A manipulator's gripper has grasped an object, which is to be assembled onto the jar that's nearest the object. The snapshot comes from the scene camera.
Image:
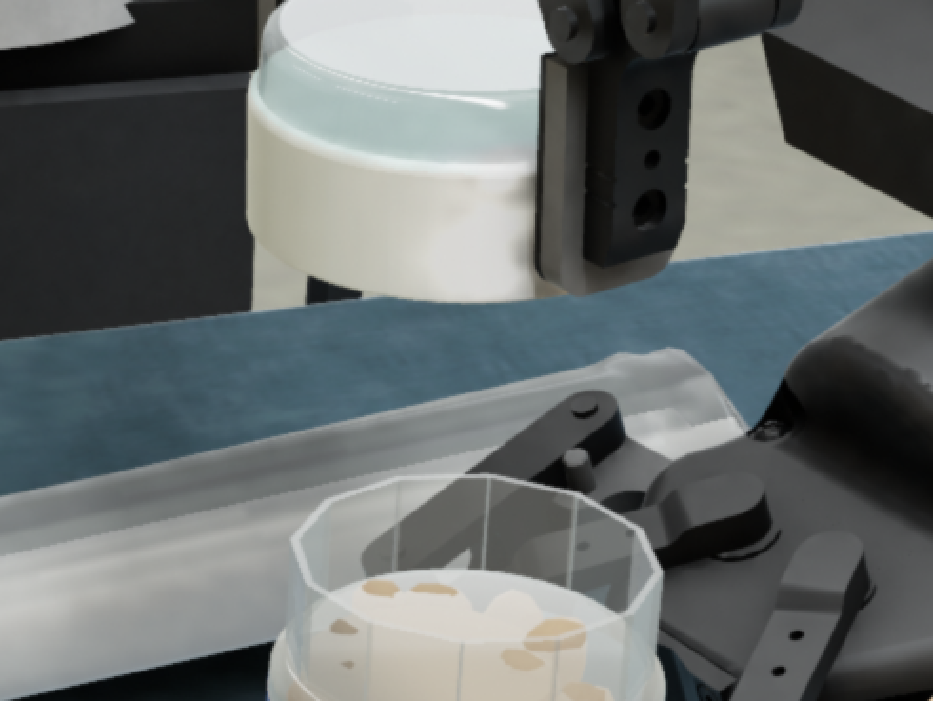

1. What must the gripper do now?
Move the object 5.3 mm to the right and 3.4 mm away from the viewer. Then slide it straight on.
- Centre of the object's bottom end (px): (461, 219)
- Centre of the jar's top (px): (475, 553)
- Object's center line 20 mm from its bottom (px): (464, 99)
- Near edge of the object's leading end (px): (455, 304)
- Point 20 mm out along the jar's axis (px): (481, 443)
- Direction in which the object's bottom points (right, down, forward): [-0.02, 0.90, 0.44]
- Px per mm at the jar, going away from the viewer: 2.8
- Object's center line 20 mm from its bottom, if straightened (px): (468, 100)
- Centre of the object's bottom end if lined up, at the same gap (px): (495, 212)
